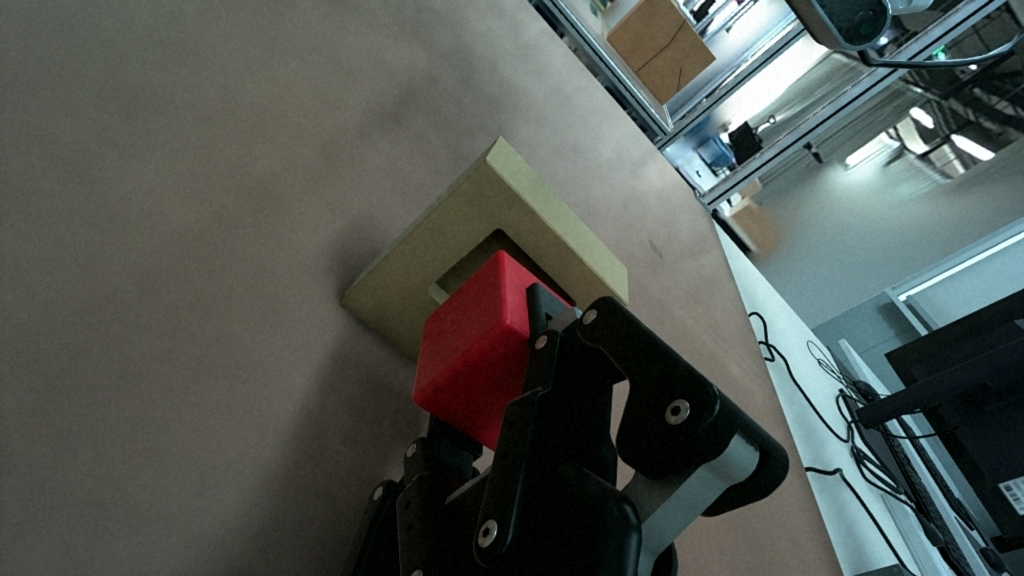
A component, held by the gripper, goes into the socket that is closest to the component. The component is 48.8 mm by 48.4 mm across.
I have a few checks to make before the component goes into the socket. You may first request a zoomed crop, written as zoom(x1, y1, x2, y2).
zoom(360, 160, 650, 450)
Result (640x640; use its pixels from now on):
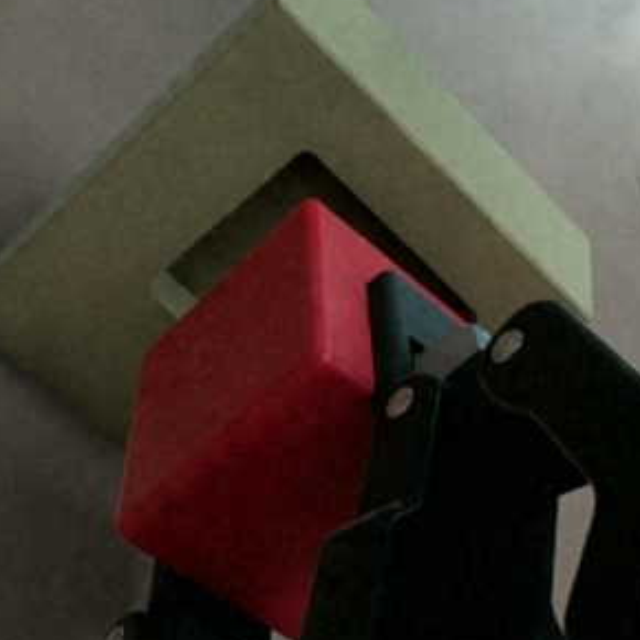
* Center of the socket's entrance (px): [309, 303]
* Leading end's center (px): [315, 346]
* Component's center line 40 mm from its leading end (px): [324, 486]
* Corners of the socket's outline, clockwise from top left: [142, 287], [306, 146], [482, 319], [311, 436]
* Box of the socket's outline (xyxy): [142, 146, 482, 436]
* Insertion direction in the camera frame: [0.16, -0.53, 0.83]
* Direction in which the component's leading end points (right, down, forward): [-0.05, -0.53, 0.85]
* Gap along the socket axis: 18.7 mm
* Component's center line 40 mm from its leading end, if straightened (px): [273, 485]
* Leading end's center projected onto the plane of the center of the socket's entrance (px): [331, 294]

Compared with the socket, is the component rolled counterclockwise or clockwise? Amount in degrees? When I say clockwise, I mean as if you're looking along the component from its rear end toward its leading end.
Counterclockwise, 1°

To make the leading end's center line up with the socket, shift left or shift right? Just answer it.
Left

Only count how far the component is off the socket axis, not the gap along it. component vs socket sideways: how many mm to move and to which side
3.9 mm, left

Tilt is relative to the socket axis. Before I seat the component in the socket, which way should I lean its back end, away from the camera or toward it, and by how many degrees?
Away from the camera, by 4 degrees.

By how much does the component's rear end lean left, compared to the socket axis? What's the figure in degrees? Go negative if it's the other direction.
-12

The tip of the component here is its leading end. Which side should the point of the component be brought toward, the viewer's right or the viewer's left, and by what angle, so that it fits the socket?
The viewer's right, 12°

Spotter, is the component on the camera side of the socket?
Yes

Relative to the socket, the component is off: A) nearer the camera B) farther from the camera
A
